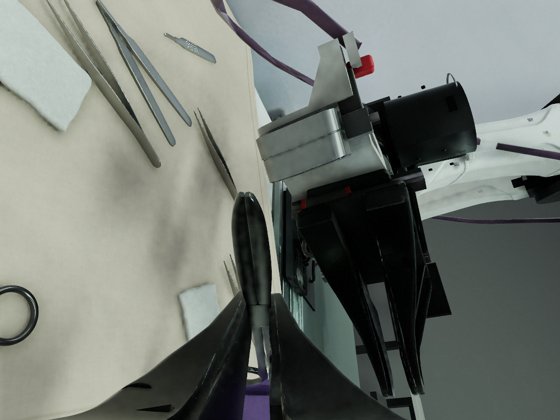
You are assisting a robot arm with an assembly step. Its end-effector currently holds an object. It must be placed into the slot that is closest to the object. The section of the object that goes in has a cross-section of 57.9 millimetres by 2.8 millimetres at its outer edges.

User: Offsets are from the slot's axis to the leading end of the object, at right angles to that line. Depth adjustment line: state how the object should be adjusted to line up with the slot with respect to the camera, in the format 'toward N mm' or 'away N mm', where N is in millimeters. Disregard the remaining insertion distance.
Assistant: away 5 mm

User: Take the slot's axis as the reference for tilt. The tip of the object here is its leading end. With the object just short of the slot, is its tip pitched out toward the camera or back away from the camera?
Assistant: Back away from the camera

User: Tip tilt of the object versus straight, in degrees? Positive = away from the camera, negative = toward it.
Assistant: +3°

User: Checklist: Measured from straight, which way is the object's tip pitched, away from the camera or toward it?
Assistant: The tip is pitched 3° away from the camera.
